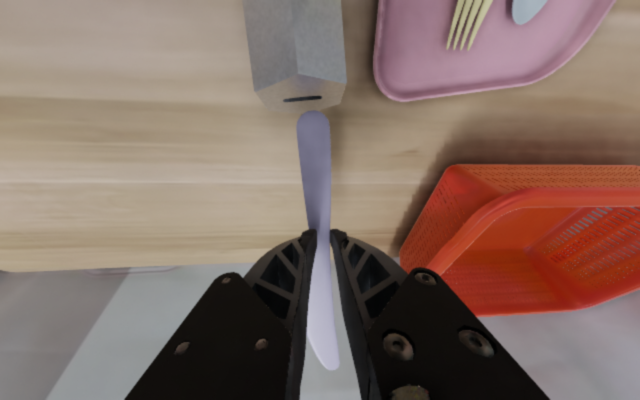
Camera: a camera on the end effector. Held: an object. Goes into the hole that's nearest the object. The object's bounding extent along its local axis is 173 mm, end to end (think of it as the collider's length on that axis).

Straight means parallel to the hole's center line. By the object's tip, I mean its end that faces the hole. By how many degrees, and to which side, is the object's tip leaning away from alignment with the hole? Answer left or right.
3 degrees, right
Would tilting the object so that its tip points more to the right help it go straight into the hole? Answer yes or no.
no
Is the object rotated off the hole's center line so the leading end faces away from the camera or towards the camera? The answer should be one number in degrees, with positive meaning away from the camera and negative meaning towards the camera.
-1
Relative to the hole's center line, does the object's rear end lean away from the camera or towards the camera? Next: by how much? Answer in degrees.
away, 1 degree
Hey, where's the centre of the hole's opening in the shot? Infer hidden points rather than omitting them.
(302, 98)
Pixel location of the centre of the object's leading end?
(312, 110)
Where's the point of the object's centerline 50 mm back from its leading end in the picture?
(316, 196)
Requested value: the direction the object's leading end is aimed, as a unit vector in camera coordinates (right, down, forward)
[-0.03, -0.99, -0.14]
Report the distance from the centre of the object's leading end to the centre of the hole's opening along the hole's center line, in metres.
0.006 m
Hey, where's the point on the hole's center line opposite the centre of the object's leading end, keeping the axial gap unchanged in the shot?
(303, 110)
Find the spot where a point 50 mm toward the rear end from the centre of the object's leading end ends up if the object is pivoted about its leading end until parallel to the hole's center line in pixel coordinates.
(321, 196)
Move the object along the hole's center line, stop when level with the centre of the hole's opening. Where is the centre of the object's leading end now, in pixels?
(311, 99)
